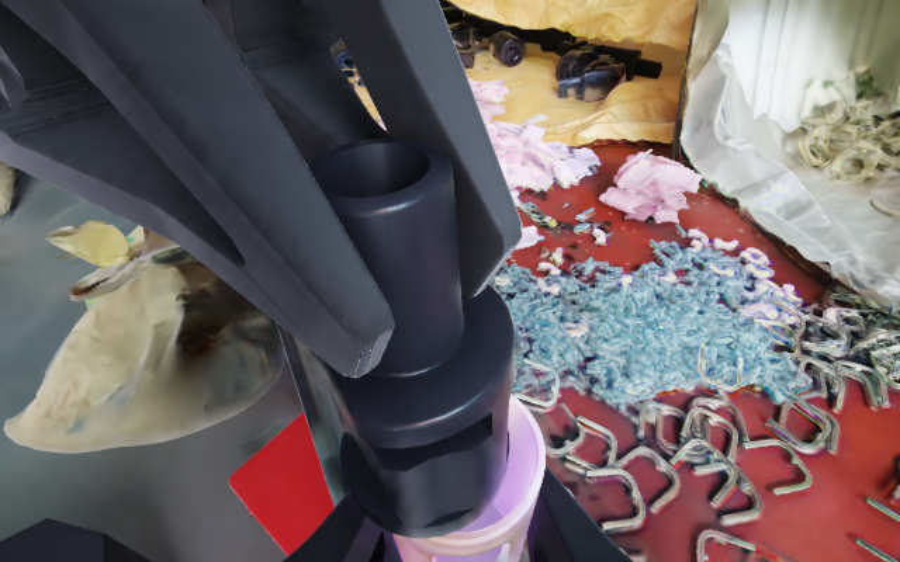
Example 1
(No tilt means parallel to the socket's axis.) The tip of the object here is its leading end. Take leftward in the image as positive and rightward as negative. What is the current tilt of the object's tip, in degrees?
-1.8°

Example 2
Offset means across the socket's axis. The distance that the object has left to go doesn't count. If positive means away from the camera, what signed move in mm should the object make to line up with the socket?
+2.3 mm

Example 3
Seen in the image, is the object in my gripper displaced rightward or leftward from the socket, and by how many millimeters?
Leftward, 5.4 mm

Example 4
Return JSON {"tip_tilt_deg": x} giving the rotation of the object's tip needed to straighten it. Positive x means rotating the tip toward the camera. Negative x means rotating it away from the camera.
{"tip_tilt_deg": -2.4}

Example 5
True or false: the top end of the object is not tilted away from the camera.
False

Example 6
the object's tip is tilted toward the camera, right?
yes
